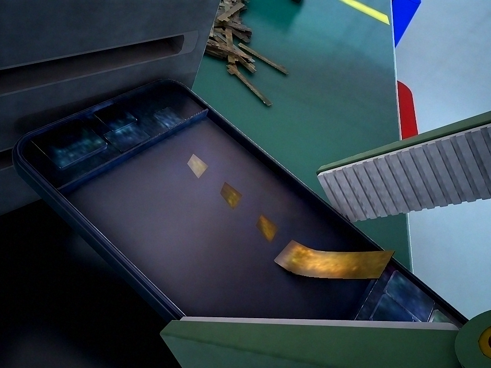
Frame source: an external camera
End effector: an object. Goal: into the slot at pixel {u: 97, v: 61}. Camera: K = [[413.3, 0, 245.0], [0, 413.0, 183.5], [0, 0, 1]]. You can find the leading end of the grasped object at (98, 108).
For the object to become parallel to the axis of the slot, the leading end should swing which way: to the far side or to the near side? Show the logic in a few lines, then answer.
If it were straight, the object would be seen about 54° from end-on
It's seen about 58° from end-on
Its back end leans 58 - 54 = 4° to the far side, so its leading end points to the near side
So: far side

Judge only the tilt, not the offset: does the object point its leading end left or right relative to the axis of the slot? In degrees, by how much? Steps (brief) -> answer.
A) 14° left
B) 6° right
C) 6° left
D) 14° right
Leading end at (98, 108)
50 mm back along its center line: (196, 195)
If it were straight, that would be at (184, 204)
The difference has a component of 14.6 px right
At about 2.97 px/mm, that's 14.6 / 2.97 = 4.9 mm
Its back end leans asin(4.9 / 50) = 6° that way, so its leading end points left
So: C

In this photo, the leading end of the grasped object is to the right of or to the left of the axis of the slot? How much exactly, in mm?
10.8 mm left

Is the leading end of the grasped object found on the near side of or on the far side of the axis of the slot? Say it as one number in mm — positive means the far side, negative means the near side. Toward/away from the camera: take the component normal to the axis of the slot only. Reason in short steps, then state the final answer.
Leading end at (98, 108), slot at (97, 61)
Gap along the axis ≈ 3.7 mm
Pushed straight in, it lands at (92, 102)
Its miss has a component of 27.6 px to the far side
Scale that way ≈ 1.92 px/mm
Offset = 27.6 / 1.92 = 14.4 mm
So: 14.4

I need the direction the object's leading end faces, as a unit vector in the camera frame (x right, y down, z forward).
[-0.75, -0.64, 0.19]
